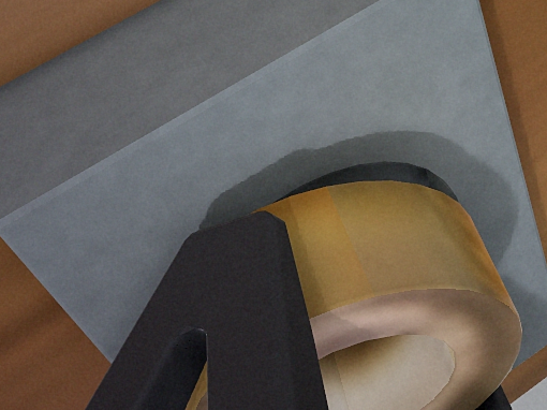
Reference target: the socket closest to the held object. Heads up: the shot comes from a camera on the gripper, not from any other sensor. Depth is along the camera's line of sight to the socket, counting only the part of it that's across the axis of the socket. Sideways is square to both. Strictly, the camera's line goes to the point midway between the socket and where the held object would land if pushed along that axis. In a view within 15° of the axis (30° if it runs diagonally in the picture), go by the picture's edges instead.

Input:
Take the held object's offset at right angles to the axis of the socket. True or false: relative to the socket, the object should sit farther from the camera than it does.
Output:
True

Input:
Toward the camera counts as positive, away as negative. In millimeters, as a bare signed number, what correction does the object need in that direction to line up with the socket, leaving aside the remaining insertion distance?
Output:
-13.6

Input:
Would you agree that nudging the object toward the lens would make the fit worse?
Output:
Yes

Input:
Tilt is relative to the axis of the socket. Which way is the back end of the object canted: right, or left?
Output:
It's canted left.

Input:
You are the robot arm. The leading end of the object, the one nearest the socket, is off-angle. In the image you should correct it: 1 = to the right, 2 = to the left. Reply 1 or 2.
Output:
2

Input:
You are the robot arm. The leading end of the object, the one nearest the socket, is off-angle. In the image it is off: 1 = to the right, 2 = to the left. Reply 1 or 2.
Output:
1

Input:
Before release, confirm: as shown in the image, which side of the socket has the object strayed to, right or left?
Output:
Left

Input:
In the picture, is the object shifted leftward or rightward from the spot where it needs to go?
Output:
It's shifted leftward.

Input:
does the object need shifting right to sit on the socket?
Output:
yes

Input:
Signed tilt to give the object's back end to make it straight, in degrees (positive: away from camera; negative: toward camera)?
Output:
-5°

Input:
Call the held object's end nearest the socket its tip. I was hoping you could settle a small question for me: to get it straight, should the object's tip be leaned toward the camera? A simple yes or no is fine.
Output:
No

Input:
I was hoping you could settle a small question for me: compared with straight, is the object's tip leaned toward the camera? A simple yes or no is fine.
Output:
Yes
